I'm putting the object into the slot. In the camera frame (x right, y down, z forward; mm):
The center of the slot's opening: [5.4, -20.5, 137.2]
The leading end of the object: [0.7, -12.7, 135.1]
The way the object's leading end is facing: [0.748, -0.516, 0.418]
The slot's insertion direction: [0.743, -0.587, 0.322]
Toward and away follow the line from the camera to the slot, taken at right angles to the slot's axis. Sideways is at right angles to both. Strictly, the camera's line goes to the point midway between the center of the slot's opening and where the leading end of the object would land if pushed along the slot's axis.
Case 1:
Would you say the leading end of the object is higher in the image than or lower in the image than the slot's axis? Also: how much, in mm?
lower, 3.3 mm

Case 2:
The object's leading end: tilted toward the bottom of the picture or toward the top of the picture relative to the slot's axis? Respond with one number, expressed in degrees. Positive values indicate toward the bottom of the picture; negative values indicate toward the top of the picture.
4

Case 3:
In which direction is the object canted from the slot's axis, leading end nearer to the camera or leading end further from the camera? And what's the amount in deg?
further, 6°
